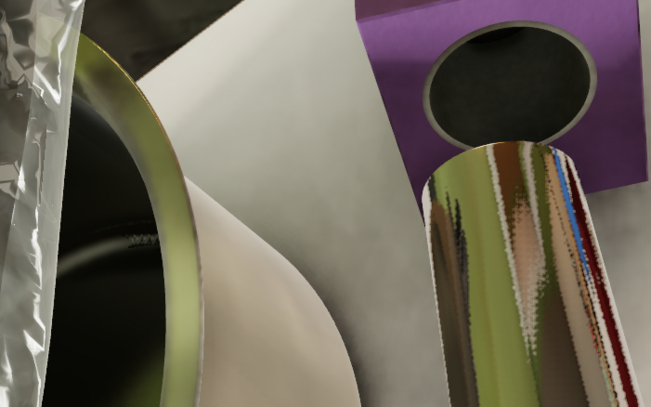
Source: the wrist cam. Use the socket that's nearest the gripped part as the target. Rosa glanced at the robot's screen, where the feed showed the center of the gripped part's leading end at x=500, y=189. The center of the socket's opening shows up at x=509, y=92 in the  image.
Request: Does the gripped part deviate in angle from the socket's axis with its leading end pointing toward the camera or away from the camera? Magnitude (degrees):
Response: toward, 8°
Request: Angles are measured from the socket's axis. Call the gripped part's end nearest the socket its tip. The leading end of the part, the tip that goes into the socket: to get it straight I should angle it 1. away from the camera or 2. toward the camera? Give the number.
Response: 1
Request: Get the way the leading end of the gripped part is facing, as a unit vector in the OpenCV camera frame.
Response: [-0.11, -0.76, 0.64]
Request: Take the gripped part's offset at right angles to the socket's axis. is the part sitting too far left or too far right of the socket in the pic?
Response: too far left
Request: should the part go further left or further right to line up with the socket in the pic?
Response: further right
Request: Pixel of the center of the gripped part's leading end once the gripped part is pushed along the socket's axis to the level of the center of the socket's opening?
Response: x=481, y=99
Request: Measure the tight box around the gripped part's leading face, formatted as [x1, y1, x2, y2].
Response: [421, 139, 577, 232]
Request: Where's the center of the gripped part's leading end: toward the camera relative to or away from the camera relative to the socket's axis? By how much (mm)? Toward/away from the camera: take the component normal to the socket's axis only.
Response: away, 0.2 mm
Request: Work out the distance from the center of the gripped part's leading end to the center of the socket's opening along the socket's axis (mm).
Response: 24.2 mm
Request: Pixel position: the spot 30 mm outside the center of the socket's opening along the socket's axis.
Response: x=538, y=205
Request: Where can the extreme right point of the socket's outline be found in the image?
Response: x=590, y=73
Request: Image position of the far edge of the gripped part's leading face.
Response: x=510, y=229
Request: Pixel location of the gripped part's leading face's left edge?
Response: x=423, y=205
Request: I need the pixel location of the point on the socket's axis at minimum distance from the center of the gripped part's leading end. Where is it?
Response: x=532, y=181
